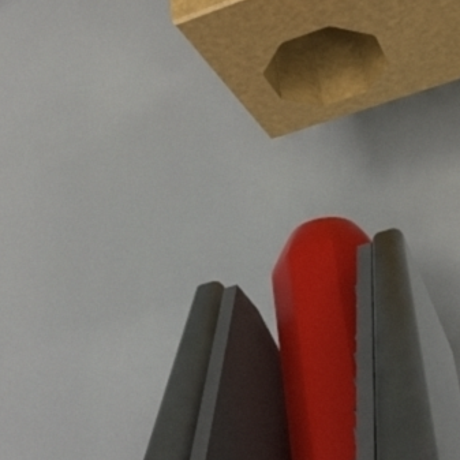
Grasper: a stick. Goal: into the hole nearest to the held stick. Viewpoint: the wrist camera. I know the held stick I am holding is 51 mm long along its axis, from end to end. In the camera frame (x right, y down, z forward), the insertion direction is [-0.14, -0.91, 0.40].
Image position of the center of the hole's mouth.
(326, 68)
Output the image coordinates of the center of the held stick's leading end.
(324, 233)
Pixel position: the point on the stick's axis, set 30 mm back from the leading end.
(351, 413)
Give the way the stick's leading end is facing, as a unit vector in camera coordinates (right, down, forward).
[-0.13, -0.88, 0.45]
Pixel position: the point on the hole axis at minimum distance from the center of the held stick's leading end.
(346, 186)
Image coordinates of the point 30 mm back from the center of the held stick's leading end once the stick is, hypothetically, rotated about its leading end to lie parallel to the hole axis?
(352, 416)
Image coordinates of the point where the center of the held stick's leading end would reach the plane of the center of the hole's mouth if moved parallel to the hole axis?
(307, 124)
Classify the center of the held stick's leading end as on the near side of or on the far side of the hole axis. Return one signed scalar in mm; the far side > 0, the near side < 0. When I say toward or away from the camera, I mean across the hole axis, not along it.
14.4
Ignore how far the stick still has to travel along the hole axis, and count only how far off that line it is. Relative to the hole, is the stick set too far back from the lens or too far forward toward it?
Too far back from the lens, 14.4 mm.
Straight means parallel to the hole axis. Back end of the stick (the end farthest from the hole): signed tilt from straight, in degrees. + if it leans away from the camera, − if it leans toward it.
-3°
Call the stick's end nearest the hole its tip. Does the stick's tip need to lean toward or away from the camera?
It needs to lean toward the camera.
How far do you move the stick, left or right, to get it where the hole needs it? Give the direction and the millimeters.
4.5 mm right
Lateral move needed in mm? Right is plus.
4.5 mm
